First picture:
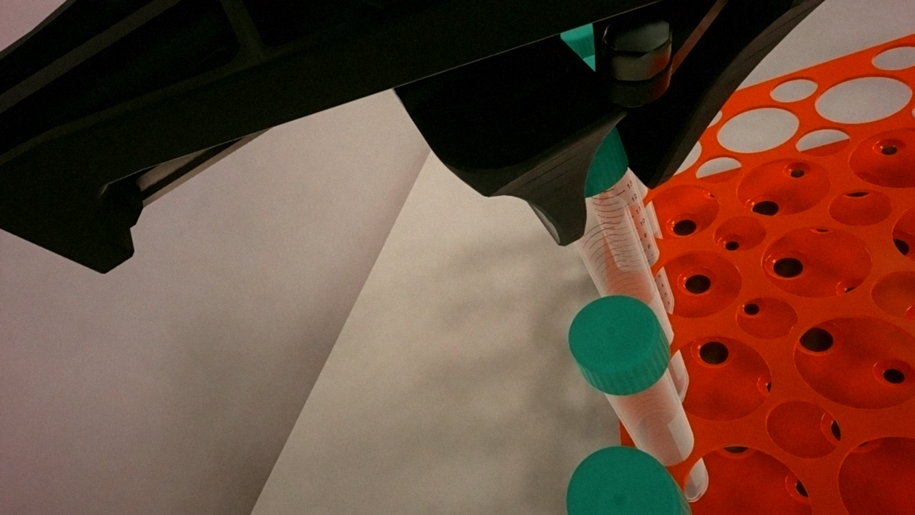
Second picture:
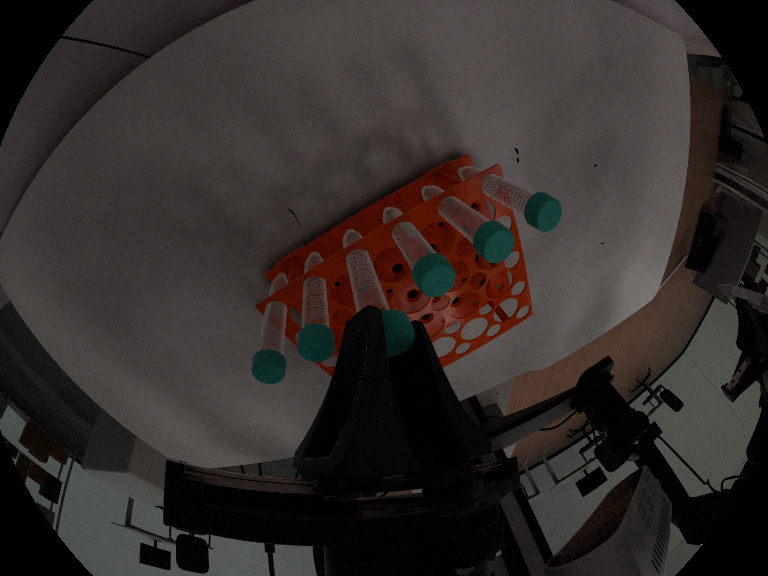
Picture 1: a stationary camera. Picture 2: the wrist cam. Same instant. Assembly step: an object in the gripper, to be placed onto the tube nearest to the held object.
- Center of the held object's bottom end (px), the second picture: (388, 327)
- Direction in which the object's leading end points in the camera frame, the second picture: [-0.30, -0.52, 0.80]
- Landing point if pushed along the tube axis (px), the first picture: (599, 203)
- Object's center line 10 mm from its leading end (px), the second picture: (394, 340)
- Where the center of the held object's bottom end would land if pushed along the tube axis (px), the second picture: (383, 312)
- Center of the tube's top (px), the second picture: (374, 315)
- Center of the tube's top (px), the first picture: (596, 216)
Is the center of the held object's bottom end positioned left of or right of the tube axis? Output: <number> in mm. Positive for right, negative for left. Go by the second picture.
5
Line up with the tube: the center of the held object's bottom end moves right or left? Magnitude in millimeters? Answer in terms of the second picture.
Left, 5 mm
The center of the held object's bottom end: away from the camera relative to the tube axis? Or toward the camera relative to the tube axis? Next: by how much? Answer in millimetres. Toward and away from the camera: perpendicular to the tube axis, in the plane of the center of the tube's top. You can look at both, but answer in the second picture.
0 mm
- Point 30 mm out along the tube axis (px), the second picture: (387, 358)
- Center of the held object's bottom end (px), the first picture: (587, 173)
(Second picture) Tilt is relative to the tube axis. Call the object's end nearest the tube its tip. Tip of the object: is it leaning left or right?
Left.
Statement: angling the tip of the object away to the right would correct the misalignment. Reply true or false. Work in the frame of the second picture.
true
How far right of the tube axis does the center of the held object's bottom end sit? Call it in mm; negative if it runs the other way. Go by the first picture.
2
